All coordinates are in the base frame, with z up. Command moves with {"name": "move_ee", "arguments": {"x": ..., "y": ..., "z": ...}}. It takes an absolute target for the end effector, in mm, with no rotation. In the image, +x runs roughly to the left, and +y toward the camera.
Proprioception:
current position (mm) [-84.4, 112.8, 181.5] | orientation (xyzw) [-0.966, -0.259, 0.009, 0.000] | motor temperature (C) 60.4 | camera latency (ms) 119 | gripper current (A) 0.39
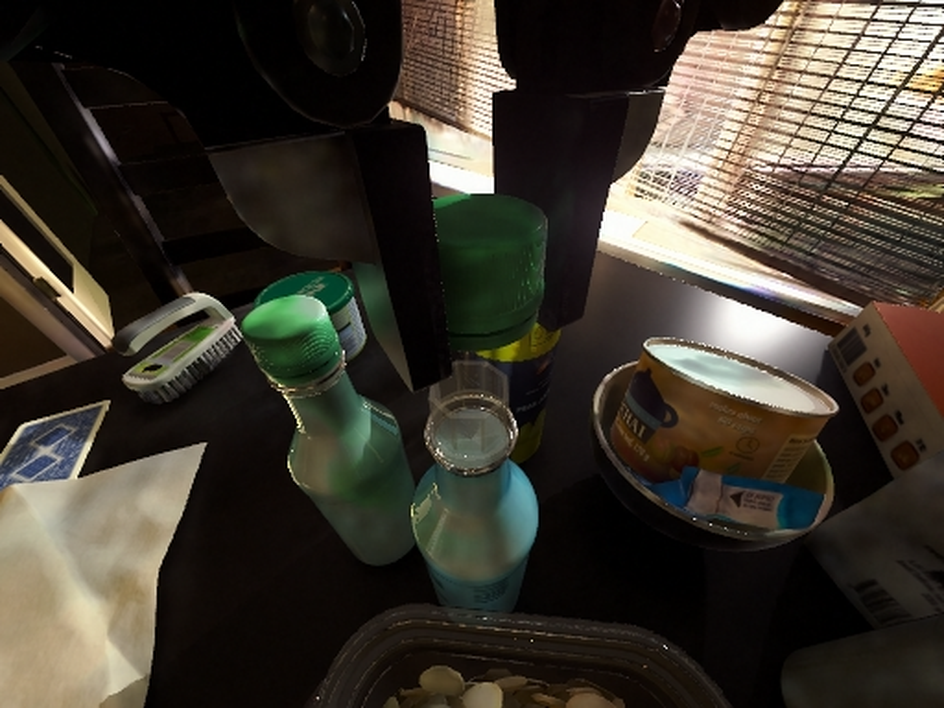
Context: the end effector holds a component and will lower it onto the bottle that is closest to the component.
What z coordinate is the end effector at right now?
181.5

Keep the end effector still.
{"name": "move_ee", "arguments": {"x": -84.4, "y": 112.8, "z": 181.5}}

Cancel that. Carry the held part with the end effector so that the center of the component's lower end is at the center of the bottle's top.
{"name": "move_ee", "arguments": {"x": -82.3, "y": 111.8, "z": 158.2}}
